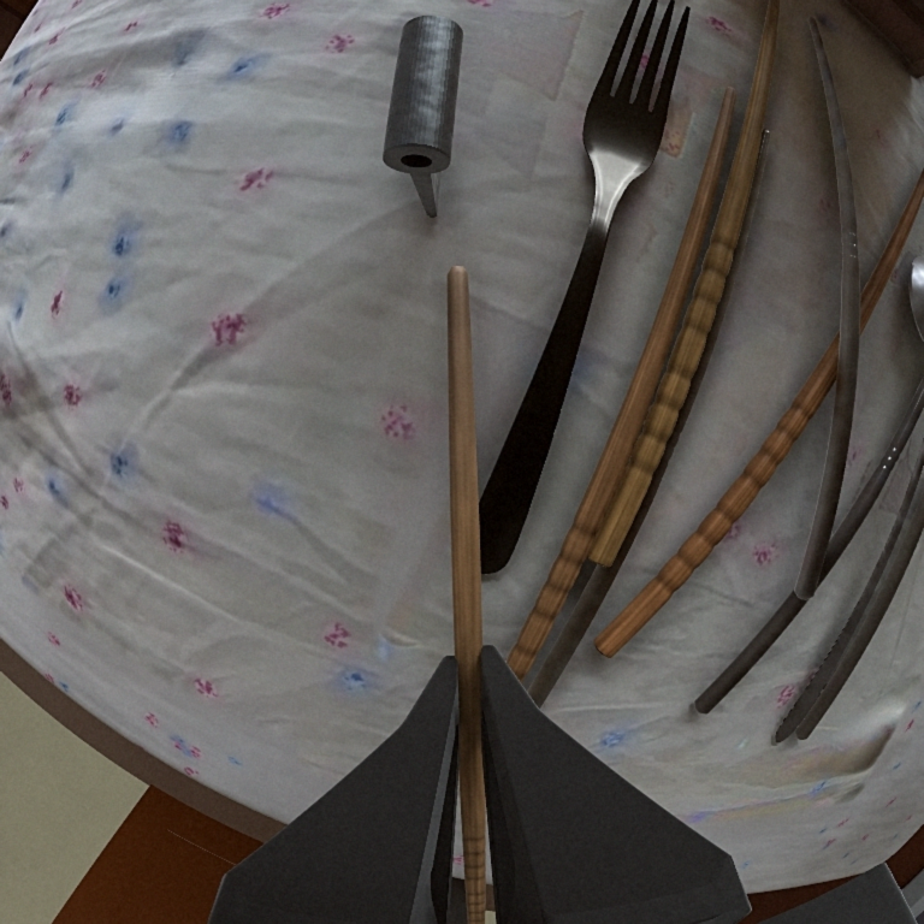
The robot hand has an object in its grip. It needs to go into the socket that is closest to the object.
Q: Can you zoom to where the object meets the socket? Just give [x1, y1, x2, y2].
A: [210, 60, 600, 450]
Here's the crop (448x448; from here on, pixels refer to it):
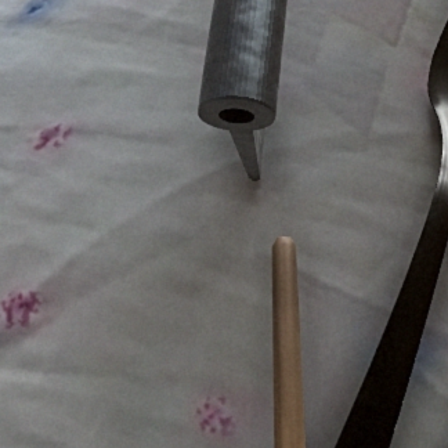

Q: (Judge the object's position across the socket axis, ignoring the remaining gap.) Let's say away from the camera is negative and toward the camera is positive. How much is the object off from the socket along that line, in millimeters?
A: +3.4 mm

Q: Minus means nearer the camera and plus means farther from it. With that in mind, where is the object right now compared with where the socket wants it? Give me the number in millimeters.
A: -3.4 mm

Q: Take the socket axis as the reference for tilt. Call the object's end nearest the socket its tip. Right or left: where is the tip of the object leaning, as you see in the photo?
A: left

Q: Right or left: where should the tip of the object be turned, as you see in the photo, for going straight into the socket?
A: right

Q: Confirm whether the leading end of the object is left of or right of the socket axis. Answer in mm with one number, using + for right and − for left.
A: 9.7

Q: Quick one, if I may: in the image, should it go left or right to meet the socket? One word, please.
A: left
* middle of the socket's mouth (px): x=236, y=116
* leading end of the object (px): x=283, y=238
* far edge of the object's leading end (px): x=282, y=240
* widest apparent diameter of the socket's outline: 36 px
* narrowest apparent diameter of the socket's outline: 15 px
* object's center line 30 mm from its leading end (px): x=289, y=421
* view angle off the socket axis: 64°
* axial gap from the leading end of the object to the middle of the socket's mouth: 23.2 mm
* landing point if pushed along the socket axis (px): x=293, y=112
